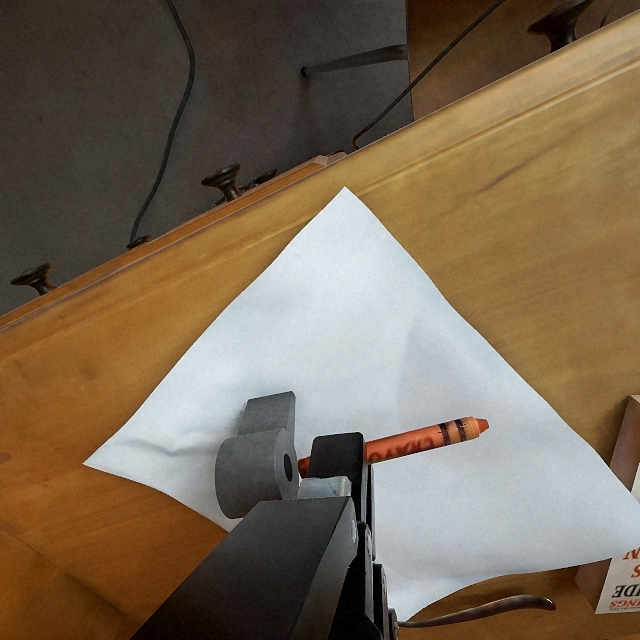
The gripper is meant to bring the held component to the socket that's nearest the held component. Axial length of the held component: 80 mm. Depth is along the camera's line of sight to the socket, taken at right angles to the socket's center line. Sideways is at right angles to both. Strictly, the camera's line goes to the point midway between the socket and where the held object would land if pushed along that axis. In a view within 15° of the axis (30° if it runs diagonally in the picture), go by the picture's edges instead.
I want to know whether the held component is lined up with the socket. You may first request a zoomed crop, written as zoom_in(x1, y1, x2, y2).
zoom_in(240, 420, 340, 520)
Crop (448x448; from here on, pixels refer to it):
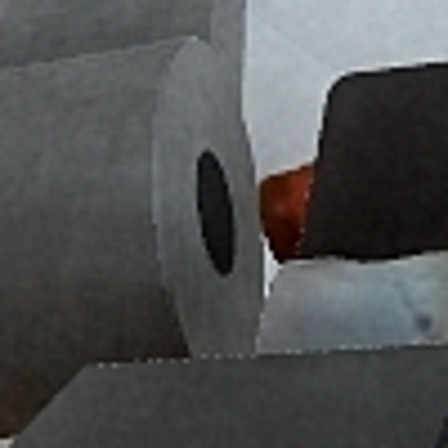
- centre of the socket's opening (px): x=216, y=212
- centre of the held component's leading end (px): x=271, y=223
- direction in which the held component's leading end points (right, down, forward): [-0.96, 0.27, 0.09]
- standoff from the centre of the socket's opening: 6.4 mm
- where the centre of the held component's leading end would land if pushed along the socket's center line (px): x=207, y=234

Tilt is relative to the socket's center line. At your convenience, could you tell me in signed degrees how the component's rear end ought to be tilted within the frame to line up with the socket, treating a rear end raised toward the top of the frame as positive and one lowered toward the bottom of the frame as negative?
-4°

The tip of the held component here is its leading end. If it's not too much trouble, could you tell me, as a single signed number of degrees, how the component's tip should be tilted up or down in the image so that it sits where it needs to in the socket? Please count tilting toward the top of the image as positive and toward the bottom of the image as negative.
+4°
